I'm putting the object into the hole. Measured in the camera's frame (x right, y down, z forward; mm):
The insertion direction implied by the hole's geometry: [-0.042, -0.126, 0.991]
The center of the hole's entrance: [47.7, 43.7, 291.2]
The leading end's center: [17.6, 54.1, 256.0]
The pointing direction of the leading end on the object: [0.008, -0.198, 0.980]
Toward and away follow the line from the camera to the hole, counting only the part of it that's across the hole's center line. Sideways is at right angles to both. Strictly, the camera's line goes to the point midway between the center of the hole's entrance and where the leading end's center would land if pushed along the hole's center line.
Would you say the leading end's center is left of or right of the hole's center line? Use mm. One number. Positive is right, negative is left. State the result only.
-30.7

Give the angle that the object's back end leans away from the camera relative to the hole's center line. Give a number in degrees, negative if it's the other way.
2.4

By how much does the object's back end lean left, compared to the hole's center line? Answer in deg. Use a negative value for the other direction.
4.5
